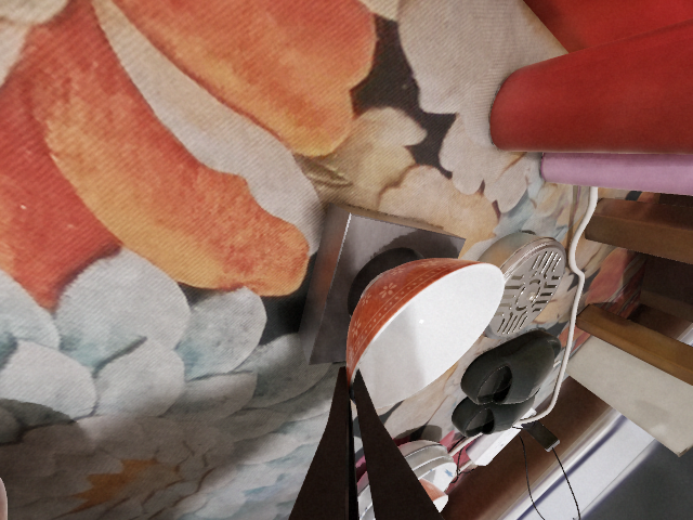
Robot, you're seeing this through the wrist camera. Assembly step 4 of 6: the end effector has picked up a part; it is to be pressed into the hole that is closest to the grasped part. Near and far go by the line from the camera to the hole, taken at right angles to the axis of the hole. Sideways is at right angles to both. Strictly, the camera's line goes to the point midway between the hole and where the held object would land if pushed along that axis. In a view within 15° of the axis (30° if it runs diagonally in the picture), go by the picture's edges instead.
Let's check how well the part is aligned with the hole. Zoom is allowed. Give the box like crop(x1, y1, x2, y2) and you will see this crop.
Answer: crop(240, 190, 460, 410)
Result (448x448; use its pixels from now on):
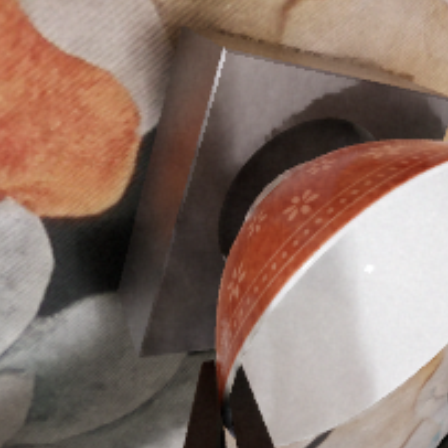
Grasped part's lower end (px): (296, 212)
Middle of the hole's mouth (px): (307, 209)
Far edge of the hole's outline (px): (351, 251)
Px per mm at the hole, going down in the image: 2.6
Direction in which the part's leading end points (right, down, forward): [-0.46, -0.51, 0.73]
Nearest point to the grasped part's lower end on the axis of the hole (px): (314, 215)
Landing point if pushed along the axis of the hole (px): (289, 206)

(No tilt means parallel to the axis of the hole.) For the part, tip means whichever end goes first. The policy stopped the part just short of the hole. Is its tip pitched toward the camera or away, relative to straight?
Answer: Its tip is pitched toward the camera.

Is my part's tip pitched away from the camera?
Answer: No.

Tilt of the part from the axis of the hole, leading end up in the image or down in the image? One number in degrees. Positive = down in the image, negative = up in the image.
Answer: -2

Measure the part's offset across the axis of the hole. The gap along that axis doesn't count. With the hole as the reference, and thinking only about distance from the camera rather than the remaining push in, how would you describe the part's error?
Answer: Closer to the camera than the target

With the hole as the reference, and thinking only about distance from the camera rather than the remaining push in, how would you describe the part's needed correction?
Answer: Further from the camera
